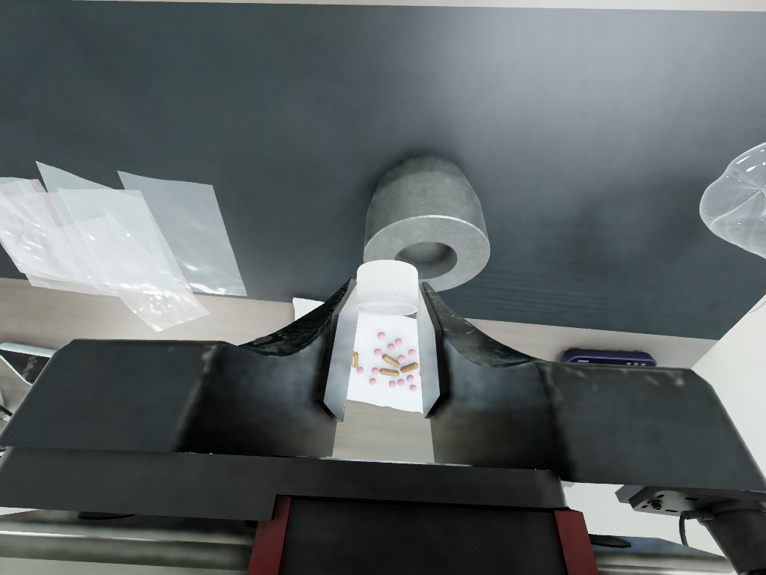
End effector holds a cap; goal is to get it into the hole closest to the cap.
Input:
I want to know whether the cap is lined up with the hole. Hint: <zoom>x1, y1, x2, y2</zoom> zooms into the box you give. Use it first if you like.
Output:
<zoom>270, 150, 530, 410</zoom>
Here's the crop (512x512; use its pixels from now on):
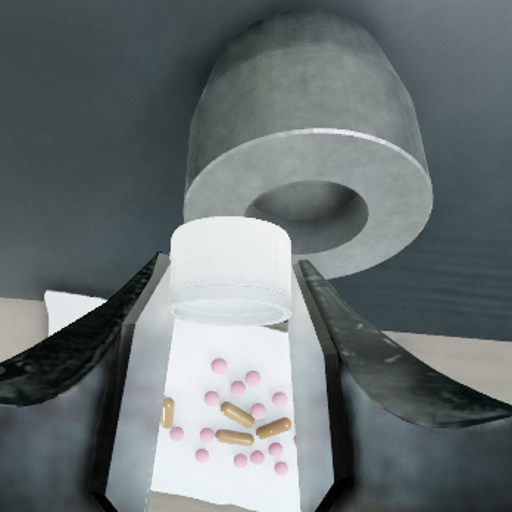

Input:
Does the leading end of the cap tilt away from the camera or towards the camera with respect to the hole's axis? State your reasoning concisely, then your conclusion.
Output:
Leading end at (230, 237)
20 mm back along its center line: (228, 310)
If it were straight, that would be at (229, 303)
The difference has a component of 9.1 px away from the camera
At about 1.88 px/mm, that's 9.1 / 1.88 = 4.8 mm
Its rear end leans asin(4.8 / 20) = 14° that way, so its leading end points towards the camera
Answer: Towards

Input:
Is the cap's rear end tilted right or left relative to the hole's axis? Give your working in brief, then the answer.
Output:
Leading end at (230, 237)
20 mm back along its center line: (228, 310)
If it were straight, that would be at (229, 303)
The difference has a component of 2.4 px left
At about 3.97 px/mm, that's 2.4 / 3.97 = 0.6 mm
Its rear end leans asin(0.6 / 20) = 2° that way, so its leading end points right
Answer: Left
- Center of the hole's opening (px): (304, 220)
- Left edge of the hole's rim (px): (242, 222)
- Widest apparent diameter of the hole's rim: 126 px
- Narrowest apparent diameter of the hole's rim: 73 px
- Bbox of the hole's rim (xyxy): [243, 180, 368, 254]
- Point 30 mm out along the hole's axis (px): (311, 322)
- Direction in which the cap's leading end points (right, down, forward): [0.04, -0.95, 0.30]
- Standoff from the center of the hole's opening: 4.4 mm
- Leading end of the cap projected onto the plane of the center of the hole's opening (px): (231, 224)
